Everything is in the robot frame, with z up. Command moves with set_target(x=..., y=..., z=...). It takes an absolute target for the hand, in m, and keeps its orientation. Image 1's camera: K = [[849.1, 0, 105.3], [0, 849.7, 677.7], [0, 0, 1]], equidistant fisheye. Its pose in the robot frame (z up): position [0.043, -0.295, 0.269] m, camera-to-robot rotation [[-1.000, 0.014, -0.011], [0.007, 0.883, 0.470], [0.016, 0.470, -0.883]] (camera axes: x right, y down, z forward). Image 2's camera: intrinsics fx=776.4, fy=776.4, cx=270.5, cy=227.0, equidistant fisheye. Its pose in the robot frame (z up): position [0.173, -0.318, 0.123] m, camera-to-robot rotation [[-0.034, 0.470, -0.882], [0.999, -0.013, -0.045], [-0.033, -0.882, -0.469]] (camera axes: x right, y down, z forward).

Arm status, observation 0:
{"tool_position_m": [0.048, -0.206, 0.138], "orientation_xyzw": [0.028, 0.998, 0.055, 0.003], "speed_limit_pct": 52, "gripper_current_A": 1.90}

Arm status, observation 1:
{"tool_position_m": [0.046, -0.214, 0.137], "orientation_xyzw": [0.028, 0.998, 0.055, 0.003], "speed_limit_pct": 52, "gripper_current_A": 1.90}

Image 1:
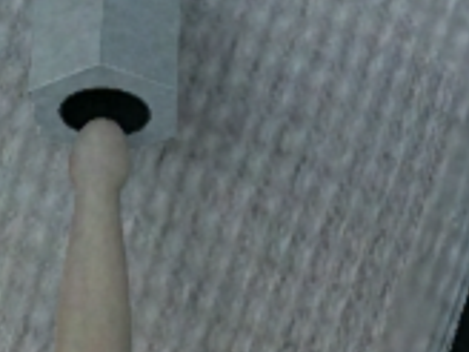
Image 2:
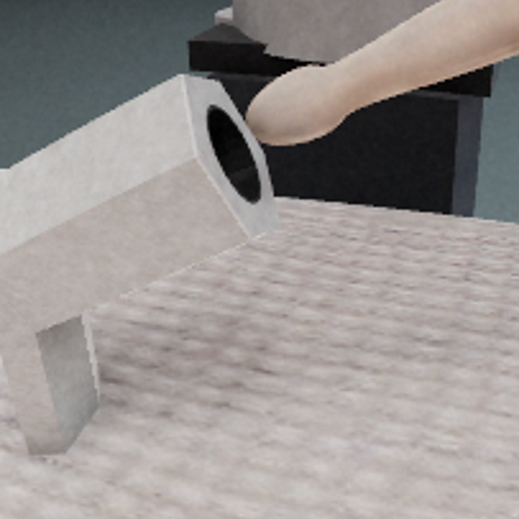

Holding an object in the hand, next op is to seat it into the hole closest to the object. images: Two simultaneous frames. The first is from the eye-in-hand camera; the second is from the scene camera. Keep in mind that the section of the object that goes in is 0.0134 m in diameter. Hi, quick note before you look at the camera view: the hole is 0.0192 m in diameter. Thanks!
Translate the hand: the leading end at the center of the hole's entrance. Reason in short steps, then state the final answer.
Now at [0.046, -0.214, 0.137]
Move by [-0.001, -0.003, -0.005]
x: 0.046 - 0.001 = 0.045
y: -0.214 - 0.003 = -0.217
z: 0.137 - 0.005 = 0.132
Answer: set_target(x=0.045, y=-0.217, z=0.132)
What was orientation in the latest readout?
[0.028, 0.998, 0.055, 0.003]
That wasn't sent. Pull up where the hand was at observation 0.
[0.048, -0.206, 0.138]
